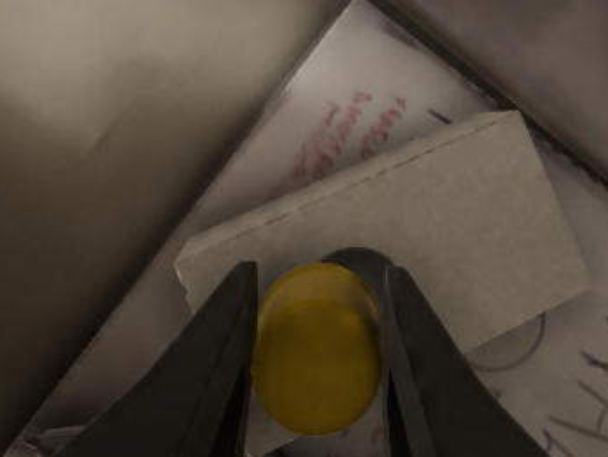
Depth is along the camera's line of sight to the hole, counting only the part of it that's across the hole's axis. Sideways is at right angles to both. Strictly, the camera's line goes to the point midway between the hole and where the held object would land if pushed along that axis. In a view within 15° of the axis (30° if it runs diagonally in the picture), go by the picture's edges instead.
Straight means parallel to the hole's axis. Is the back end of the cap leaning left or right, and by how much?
Left, 6°
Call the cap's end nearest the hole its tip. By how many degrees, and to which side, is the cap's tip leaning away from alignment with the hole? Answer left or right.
6 degrees, right
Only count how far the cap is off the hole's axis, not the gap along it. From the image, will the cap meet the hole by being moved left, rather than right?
No
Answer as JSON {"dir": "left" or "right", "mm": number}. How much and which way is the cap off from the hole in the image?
{"dir": "left", "mm": 7}
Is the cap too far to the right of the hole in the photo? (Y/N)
N
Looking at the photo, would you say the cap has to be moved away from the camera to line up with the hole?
Yes
